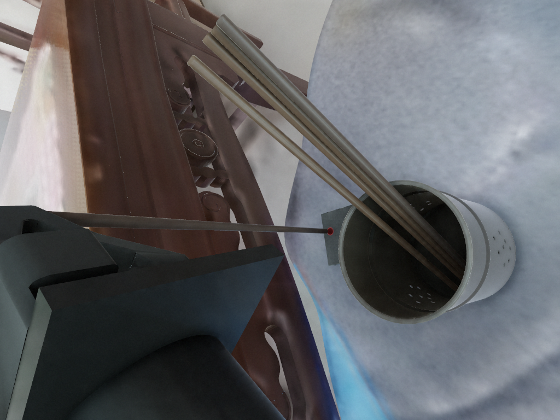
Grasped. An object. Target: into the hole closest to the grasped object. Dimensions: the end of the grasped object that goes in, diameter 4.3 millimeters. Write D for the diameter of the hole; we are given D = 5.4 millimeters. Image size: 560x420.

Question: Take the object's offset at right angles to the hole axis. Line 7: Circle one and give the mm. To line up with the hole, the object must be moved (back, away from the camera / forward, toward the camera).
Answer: Back, away from the camera, 3 mm
